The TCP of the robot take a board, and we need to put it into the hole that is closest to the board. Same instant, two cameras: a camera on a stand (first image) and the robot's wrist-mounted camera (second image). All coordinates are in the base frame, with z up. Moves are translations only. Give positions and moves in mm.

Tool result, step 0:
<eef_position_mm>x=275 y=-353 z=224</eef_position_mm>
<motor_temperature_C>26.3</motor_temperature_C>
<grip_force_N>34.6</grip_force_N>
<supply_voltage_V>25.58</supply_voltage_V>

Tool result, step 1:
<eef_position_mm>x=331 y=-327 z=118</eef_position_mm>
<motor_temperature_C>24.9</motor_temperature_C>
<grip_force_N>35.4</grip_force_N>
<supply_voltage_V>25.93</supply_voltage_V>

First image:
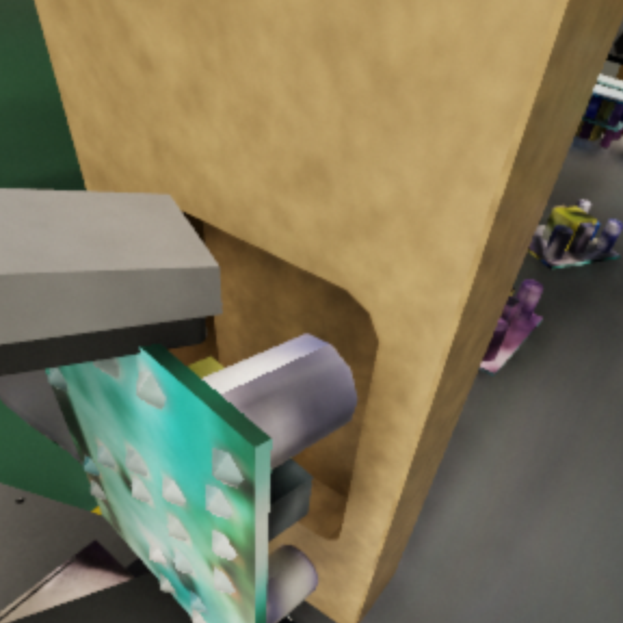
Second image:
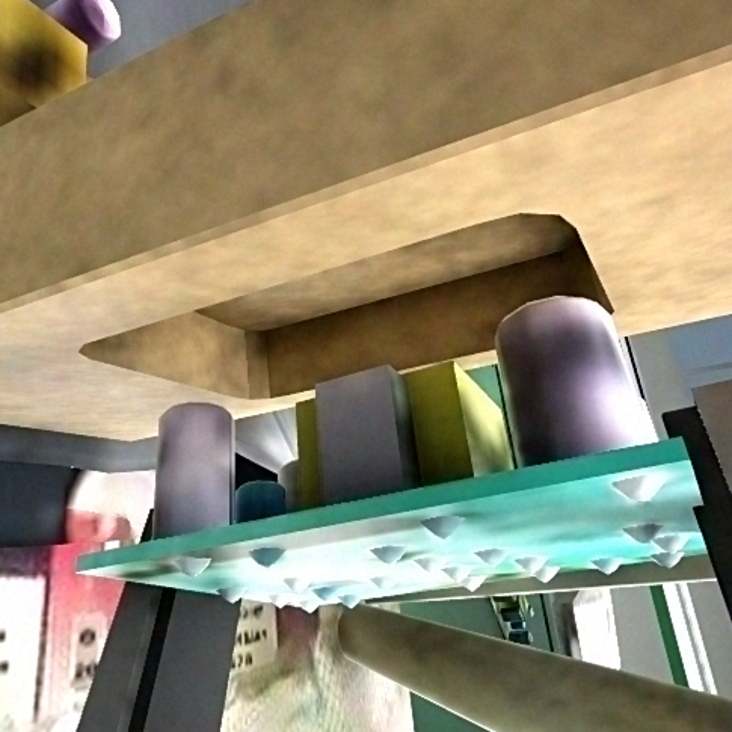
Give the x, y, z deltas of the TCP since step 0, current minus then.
x=56 y=26 z=-106
